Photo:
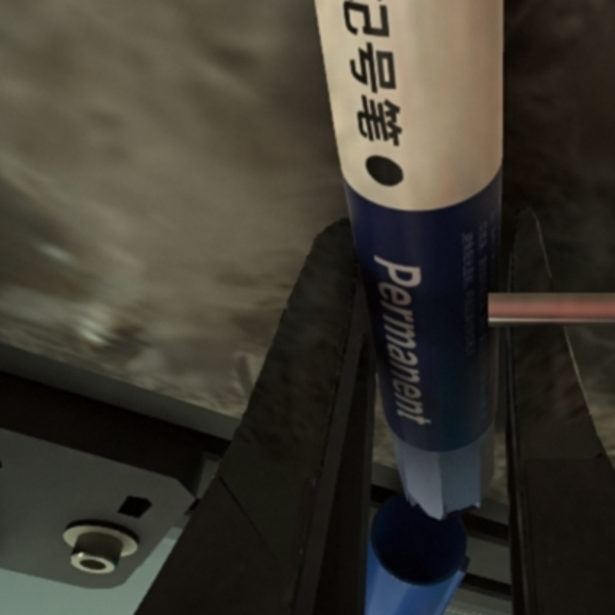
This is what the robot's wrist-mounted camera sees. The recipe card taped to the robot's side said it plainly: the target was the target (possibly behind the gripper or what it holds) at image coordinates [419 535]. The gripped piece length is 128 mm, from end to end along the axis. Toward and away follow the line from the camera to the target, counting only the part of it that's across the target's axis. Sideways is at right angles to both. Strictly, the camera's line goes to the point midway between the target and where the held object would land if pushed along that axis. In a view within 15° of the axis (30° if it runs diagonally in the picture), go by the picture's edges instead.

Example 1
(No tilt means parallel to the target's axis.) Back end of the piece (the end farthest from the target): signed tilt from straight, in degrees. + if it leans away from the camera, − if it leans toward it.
-8.1°
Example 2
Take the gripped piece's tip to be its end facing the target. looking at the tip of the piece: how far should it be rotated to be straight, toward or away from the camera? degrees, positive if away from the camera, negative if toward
-8.1°
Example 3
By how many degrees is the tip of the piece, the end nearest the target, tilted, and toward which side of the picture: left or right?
12.0° to the right
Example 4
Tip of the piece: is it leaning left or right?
Right.
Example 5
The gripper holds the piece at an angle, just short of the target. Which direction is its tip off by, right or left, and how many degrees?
Right, 12.0 degrees
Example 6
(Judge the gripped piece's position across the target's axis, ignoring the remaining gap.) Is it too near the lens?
No
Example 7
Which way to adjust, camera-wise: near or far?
Near.
